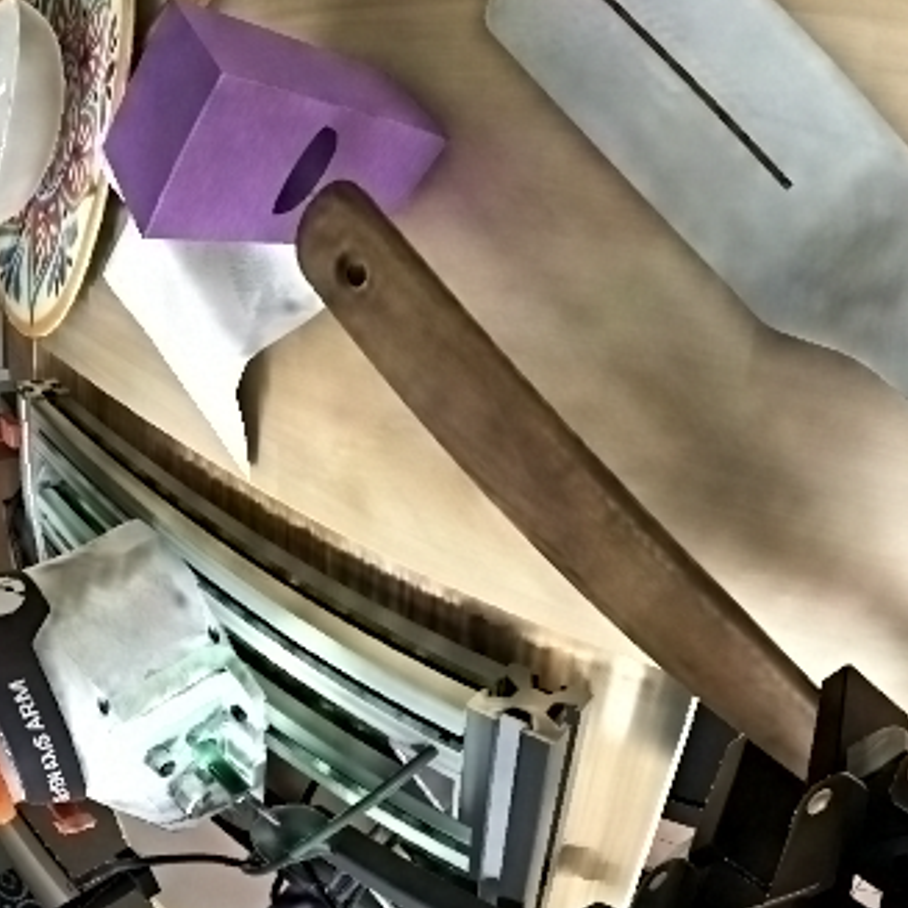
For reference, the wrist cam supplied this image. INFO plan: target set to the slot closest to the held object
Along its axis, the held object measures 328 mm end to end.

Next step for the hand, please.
Shift the held object 3.2 mm to the right and 4.2 mm away from the viewer. Then guide it straight in.
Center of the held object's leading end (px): [319, 208]
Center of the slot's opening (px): [307, 172]
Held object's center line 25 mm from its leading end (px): [372, 276]
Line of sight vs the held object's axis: 53°
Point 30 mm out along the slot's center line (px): [364, 246]
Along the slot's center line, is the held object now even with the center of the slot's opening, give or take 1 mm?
No
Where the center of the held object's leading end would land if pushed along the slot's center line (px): [292, 172]
